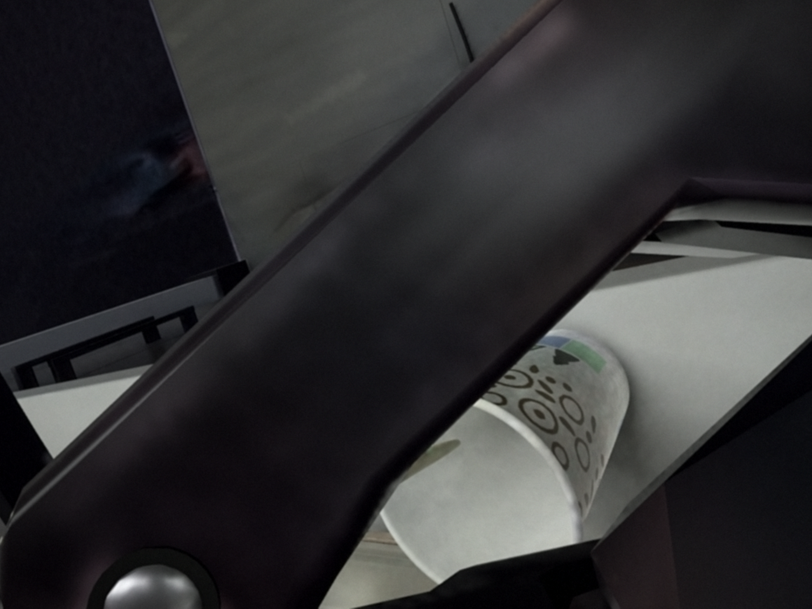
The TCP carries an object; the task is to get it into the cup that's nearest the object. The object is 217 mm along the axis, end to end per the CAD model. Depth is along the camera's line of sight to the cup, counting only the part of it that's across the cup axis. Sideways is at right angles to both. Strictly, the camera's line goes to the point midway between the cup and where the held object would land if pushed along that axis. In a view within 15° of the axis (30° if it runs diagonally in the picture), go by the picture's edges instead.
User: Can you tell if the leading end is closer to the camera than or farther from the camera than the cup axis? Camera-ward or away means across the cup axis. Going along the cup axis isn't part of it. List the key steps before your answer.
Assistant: Leading end at (457, 442), cup at (465, 504)
Gap along the axis ≈ 4.5 mm
Pushed straight in, it lands at (463, 436)
Its miss has a component of 45.6 px closer to the camera
Scale that way ≈ 2.04 px/mm
Offset = 45.6 / 2.04 = 22.4 mm
Final answer: closer
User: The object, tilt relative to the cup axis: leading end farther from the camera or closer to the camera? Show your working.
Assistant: If it were straight, the object would be seen about 41° from end-on
It's seen about 17° from end-on
Its rear end leans 41 - 17 = 24° closer to the camera, so its leading end points farther from the camera
Final answer: farther
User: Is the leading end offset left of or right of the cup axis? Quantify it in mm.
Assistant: 17.1 mm left
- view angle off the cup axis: 44°
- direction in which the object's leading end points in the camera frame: [0.30, 0.06, 0.95]
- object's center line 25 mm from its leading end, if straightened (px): (420, 477)
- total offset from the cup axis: 28.1 mm
